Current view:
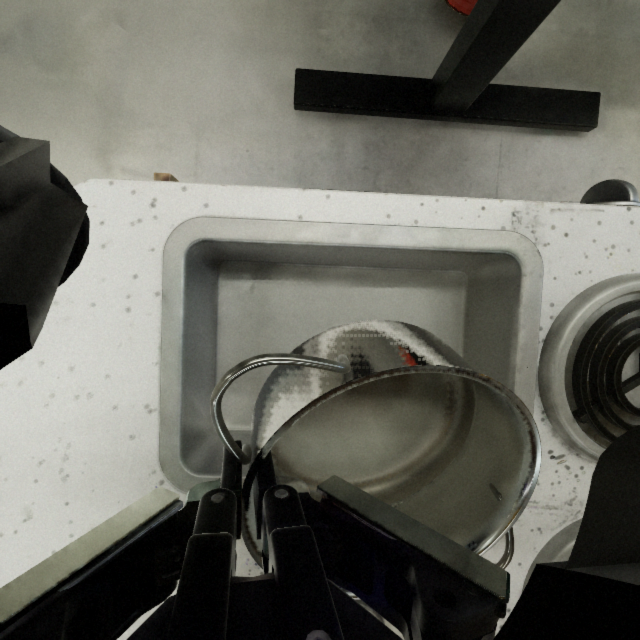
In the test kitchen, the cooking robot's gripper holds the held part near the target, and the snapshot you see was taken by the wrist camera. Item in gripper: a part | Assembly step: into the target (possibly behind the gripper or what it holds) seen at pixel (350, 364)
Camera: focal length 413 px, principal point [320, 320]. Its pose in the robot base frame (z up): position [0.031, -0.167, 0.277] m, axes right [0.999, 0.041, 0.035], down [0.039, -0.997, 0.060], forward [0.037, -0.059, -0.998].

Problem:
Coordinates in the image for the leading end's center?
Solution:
[359, 410]
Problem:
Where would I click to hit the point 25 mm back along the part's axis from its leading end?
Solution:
[372, 441]
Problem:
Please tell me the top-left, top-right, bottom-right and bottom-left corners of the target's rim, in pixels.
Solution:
[184, 238], [522, 253], [507, 482], [179, 474]
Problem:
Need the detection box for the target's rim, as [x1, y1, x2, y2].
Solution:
[179, 238, 522, 482]
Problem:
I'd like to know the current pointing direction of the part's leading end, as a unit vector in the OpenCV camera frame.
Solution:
[-0.17, -0.41, 0.90]
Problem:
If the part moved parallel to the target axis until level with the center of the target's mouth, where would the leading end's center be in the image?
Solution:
[349, 388]
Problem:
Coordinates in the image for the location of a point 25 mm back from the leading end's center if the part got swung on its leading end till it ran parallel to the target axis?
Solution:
[365, 424]
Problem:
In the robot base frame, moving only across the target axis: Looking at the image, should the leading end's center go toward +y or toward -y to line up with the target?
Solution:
+y
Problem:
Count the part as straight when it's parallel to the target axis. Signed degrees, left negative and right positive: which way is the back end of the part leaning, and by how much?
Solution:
+7.7°
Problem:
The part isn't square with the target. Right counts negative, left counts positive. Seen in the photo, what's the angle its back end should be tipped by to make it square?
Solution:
7.7°
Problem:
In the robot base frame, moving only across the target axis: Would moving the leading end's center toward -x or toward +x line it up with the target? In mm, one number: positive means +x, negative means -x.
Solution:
+0.2
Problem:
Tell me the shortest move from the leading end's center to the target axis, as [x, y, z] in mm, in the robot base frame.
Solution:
[0.2, 17.0, 0.0]
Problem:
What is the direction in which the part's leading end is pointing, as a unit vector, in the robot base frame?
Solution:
[-0.15, 0.35, -0.93]
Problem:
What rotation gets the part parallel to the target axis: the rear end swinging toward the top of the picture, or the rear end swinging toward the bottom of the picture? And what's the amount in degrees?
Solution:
Up, 20.6 degrees
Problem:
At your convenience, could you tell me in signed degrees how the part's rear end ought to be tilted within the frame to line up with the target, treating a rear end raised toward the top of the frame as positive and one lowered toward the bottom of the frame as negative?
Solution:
+20.6°
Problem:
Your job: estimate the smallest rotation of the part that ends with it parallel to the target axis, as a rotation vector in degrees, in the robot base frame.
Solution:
[-20, -9, 0]
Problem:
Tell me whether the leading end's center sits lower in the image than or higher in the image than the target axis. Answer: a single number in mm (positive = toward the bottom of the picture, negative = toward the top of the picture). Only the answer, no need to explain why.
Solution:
+16.9
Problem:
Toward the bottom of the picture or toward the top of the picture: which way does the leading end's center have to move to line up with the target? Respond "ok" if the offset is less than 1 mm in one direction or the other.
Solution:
Up
